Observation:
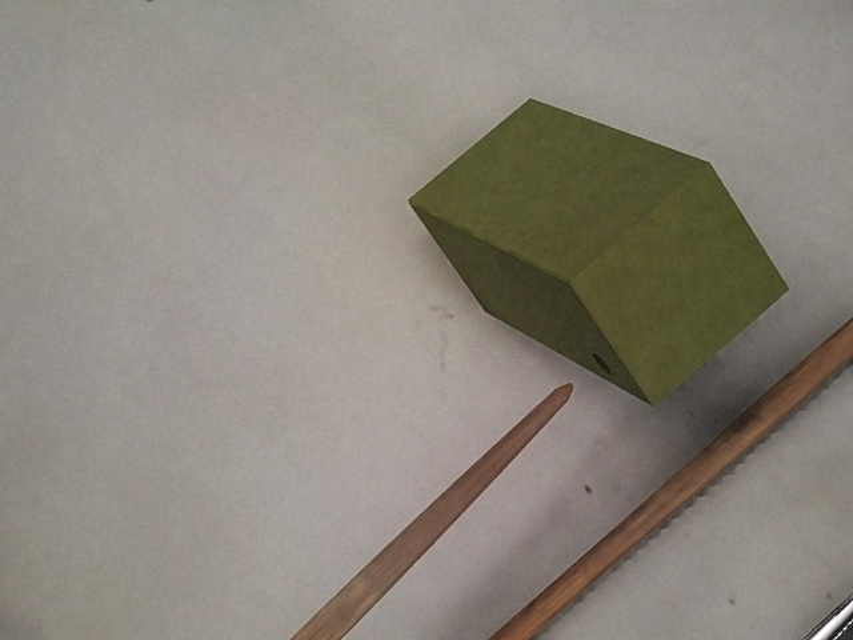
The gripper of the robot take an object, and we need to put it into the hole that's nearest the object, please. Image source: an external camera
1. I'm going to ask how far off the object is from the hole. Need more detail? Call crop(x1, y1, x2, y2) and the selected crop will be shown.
crop(470, 300, 640, 470)
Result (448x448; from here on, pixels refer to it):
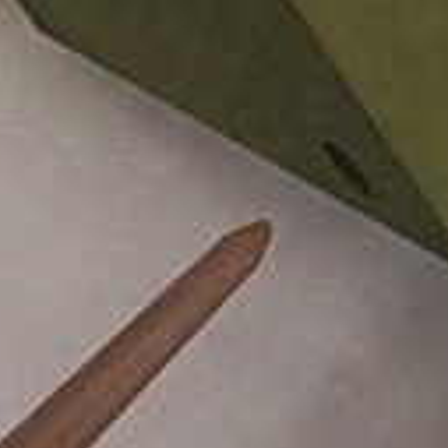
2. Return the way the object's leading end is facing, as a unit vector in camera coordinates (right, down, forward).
[0.68, -0.64, 0.36]
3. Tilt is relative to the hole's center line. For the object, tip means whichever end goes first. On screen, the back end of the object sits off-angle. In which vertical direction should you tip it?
Up
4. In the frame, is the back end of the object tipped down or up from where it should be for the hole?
down
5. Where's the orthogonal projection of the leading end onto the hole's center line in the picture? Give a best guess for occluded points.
[271, 237]
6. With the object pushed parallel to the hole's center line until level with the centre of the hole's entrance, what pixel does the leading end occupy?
[345, 157]
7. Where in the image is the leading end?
[267, 224]
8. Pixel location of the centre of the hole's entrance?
[349, 170]
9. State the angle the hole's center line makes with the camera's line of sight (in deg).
78°
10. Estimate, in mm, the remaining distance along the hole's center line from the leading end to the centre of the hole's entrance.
8.4 mm
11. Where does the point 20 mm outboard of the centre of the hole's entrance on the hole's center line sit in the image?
[162, 332]
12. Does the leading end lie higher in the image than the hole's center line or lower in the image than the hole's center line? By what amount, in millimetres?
higher, 1.0 mm
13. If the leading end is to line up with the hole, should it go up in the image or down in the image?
down
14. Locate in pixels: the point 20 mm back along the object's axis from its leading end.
[99, 391]
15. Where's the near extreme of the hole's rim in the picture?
[355, 165]
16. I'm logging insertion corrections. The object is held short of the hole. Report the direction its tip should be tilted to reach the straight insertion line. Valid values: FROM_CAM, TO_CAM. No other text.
TO_CAM
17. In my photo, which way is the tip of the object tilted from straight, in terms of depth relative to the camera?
Away from the camera
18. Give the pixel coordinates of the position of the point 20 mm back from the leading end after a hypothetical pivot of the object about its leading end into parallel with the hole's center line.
[78, 387]
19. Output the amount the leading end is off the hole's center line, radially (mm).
2.4 mm
